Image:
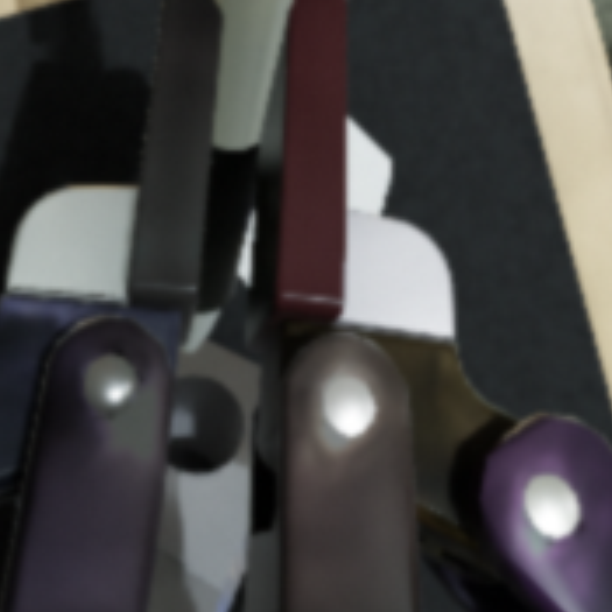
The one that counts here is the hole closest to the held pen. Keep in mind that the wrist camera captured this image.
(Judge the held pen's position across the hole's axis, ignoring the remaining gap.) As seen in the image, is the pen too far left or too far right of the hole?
Too far left
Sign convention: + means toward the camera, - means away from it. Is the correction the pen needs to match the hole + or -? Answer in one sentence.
The correction is +.
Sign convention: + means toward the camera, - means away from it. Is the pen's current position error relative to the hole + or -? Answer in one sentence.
The error is -.
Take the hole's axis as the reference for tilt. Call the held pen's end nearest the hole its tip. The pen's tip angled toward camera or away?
away
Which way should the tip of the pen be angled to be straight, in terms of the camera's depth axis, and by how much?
Toward the camera, 5°
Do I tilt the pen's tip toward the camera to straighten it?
Yes.
